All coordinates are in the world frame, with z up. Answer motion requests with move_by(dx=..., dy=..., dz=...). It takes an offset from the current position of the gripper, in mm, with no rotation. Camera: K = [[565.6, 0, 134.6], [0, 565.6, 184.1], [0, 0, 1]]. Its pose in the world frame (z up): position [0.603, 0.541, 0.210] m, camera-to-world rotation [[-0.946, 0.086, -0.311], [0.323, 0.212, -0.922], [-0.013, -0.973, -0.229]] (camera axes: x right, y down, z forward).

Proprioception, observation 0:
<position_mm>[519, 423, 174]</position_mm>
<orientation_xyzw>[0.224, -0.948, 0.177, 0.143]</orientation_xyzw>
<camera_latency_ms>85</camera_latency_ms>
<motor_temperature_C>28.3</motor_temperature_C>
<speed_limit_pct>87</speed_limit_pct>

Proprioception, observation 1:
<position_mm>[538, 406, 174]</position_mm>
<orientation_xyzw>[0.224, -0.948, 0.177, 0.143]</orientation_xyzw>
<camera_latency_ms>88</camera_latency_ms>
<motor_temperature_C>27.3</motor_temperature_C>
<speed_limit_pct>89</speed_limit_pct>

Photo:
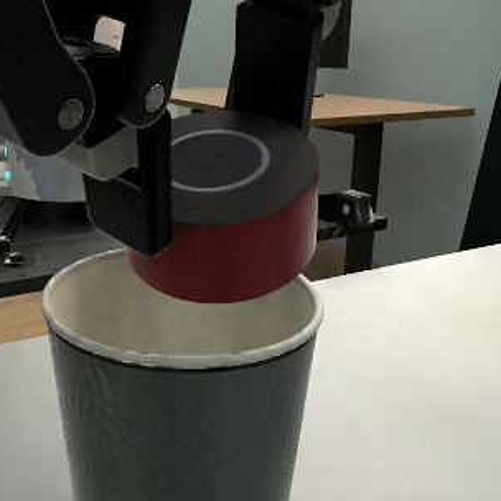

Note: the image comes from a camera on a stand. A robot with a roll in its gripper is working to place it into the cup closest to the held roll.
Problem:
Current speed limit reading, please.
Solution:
89%
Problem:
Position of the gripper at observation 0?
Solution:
[519, 423, 174]
